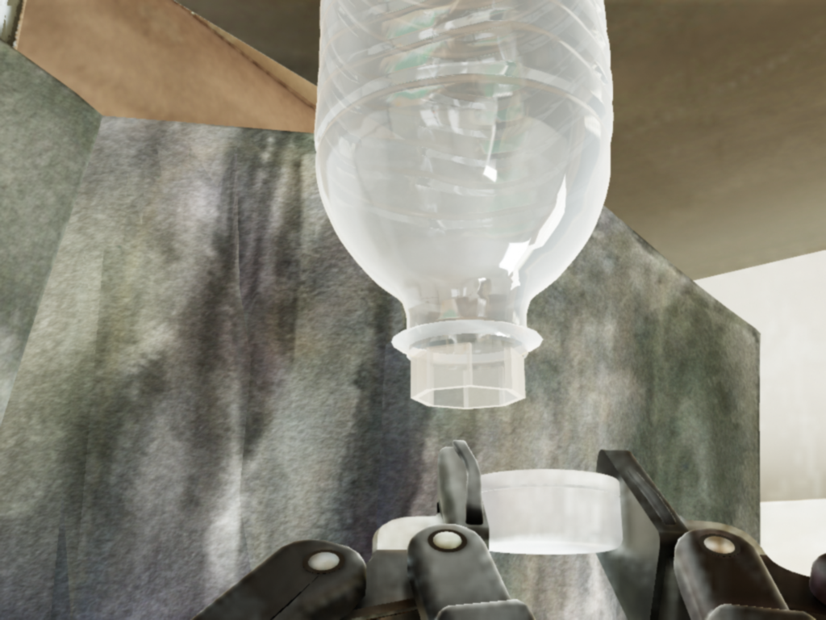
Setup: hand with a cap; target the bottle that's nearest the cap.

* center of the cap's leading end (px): (542, 482)
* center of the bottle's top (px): (468, 398)
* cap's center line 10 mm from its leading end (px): (544, 536)
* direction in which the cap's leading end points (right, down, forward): [0.02, -0.93, 0.37]
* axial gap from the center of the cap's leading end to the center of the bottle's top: 17.4 mm
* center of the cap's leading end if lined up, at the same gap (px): (469, 484)
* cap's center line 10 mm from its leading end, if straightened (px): (545, 536)
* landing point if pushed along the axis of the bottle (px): (538, 393)
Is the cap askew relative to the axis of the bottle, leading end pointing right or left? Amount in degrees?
1° right
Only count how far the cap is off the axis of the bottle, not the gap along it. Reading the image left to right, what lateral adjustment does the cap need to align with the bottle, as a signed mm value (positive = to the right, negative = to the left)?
-14.1 mm
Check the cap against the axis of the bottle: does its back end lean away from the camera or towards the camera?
towards
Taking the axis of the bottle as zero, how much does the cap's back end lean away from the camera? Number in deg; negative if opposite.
-3
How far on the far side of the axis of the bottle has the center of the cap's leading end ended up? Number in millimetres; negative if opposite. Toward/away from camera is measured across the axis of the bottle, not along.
-2.9
